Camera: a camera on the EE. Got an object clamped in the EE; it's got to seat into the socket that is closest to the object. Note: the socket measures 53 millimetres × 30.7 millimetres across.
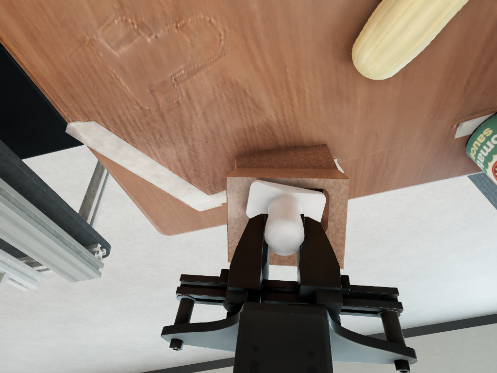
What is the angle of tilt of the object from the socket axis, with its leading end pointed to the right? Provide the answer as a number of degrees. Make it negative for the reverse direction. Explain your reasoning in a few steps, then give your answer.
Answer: Leading end at x=285, y=203
50 mm back along its center line: x=284, y=239
If it were straight, that would be at x=284, y=230
The difference has a component of 0.1 px to the left
At about 2.09 px/mm, that's 0.1 / 2.09 = 0.0 mm
Its tail end leans asin(0.0 / 50) = 0° that way
Answer: 0

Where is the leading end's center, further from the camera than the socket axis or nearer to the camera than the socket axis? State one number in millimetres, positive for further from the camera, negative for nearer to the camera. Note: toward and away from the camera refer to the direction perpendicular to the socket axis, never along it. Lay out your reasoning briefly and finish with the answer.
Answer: Leading end at x=285, y=203, socket at x=287, y=210
Gap along the axis ≈ 2.3 mm
Pushed straight in, it lands at x=285, y=203
Its miss has a component of 7.5 px nearer to the camera
Scale that way ≈ 1.45 px/mm
Offset = 7.5 / 1.45 = 5.2 mm
Answer: -5.2

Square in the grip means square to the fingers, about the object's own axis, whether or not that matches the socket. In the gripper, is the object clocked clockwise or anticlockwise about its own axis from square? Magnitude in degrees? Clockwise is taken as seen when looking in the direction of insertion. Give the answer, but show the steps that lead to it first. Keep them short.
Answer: Across its leading end, its midline runs from x=249, y=196 to x=321, y=211
Square in the fingers, that would run from x=248, y=202 to x=322, y=205
So it's rolled about 10° clockwise
Answer: Clockwise, 10°

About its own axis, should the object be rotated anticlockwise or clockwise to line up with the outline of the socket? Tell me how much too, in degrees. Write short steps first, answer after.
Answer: Across its leading end, its midline runs from x=249, y=196 to x=321, y=211
Matched to the socket, that would run from x=248, y=202 to x=322, y=204
So it's rolled about 10° clockwise
Answer: Anticlockwise, 10°

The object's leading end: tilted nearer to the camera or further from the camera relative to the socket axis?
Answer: Nearer

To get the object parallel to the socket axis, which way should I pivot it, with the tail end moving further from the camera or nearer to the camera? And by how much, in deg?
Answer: Nearer, 5°
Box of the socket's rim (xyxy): [248, 187, 329, 234]
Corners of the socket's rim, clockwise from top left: x=248, y=187, x=329, y=188, x=327, y=234, x=248, y=230
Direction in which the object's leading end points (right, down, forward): [0.13, -0.28, 0.95]
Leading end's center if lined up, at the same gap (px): x=287, y=211
